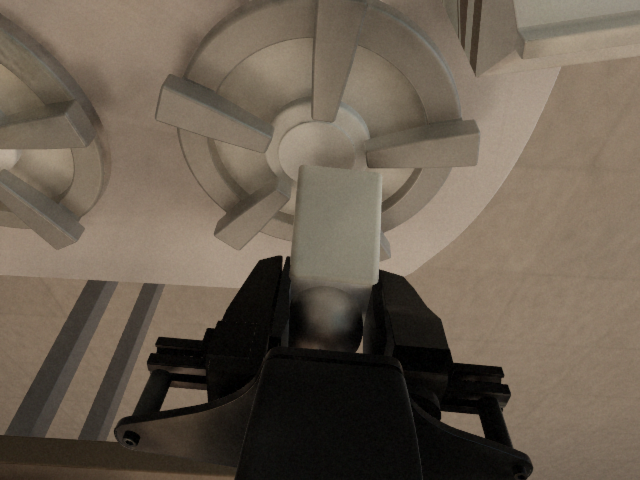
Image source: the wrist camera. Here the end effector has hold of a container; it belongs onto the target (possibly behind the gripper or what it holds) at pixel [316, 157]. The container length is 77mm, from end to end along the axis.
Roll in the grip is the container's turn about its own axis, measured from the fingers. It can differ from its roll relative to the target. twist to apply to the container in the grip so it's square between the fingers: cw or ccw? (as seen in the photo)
ccw

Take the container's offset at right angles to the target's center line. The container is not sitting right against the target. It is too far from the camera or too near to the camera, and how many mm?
Too far from the camera, by 7.0 mm.

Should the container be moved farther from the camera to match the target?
No

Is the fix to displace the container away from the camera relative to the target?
No

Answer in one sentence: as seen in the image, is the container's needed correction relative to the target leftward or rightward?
Its needed correction is leftward.

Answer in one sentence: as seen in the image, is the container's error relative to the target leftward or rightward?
Its error is rightward.

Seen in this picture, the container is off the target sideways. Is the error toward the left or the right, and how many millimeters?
Toward the right, 10.0 mm
